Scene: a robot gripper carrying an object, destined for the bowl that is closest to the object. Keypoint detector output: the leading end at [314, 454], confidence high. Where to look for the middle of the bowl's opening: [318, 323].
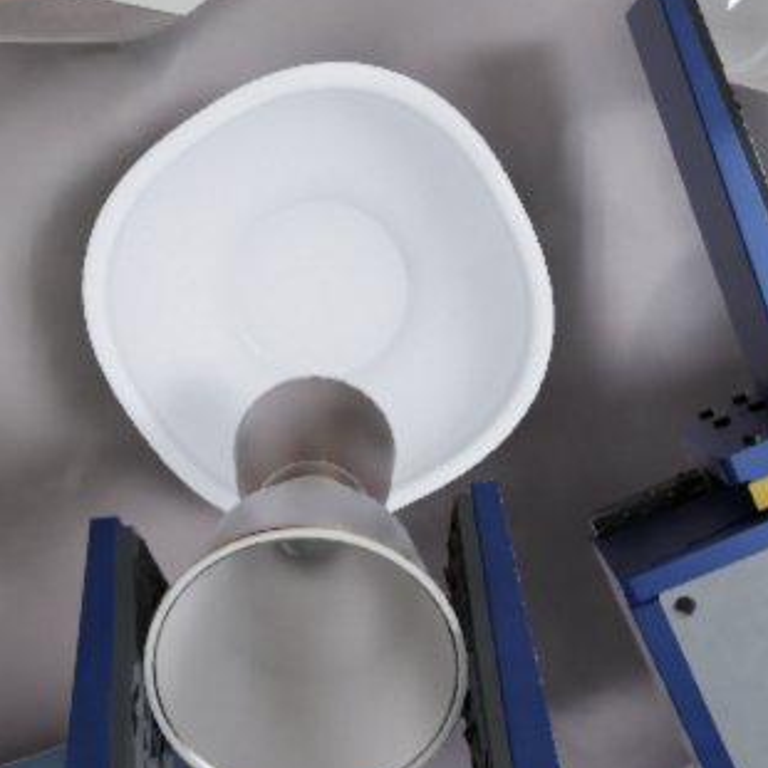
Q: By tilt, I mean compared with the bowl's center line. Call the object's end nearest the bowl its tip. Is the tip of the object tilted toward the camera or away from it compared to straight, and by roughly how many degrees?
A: Away from the camera, 3°
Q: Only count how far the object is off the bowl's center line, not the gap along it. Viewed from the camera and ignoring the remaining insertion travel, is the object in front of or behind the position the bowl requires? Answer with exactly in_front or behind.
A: behind
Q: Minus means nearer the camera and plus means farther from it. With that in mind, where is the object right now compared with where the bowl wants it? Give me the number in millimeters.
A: +22 mm
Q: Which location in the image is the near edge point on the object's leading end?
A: [317, 374]
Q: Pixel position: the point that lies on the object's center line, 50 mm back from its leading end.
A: [314, 554]
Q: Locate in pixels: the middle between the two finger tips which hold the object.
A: [301, 546]
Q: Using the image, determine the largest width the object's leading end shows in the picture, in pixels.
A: 163 px
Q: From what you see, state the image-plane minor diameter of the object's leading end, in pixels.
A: 153 px
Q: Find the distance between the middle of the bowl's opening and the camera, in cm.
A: 22.3 cm
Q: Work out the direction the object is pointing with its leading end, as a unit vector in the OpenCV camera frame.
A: [0.00, -0.40, 0.92]
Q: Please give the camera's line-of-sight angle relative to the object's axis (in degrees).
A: 19°
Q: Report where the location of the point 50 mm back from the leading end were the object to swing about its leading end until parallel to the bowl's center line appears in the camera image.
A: [310, 567]
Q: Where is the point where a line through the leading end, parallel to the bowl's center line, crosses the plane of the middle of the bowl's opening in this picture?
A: [316, 415]
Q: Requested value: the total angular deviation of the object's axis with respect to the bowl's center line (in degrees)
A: 3°
